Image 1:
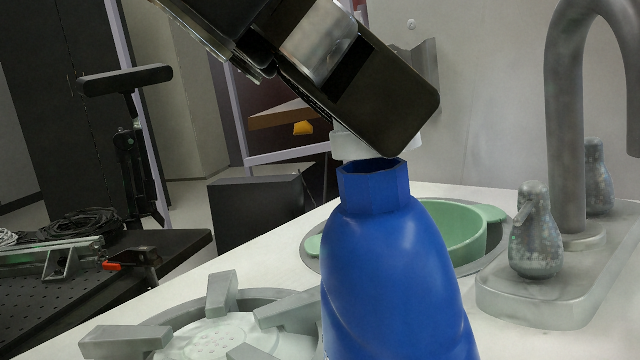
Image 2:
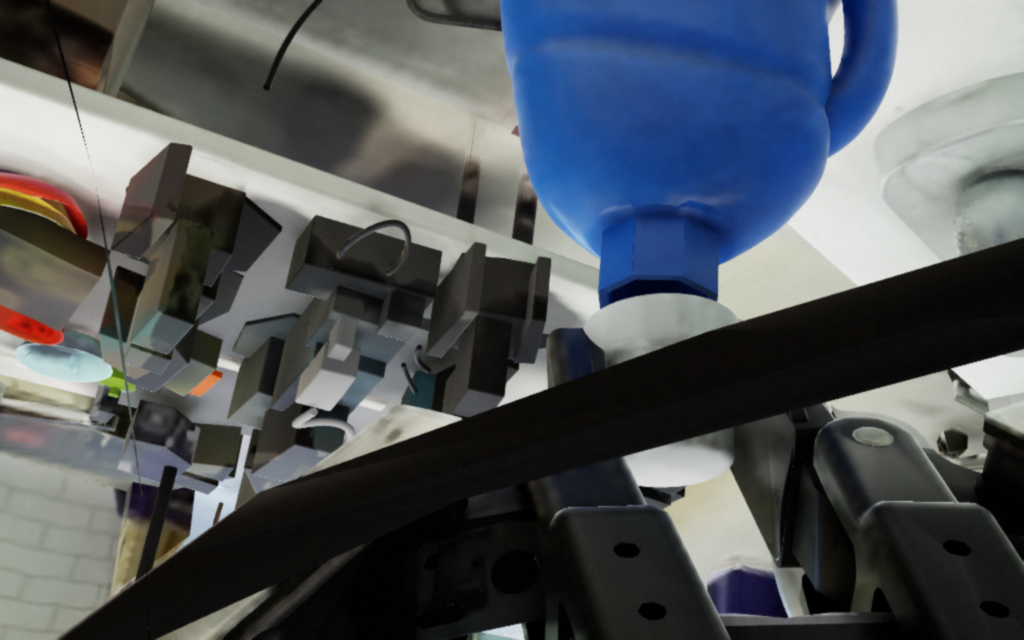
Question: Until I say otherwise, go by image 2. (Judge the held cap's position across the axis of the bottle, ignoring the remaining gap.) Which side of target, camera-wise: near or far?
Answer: Far.
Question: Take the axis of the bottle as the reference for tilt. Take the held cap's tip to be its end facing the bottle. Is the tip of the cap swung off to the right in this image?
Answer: No.
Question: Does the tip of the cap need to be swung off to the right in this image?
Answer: Yes.
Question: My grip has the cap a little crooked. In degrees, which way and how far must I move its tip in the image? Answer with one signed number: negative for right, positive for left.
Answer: -6°
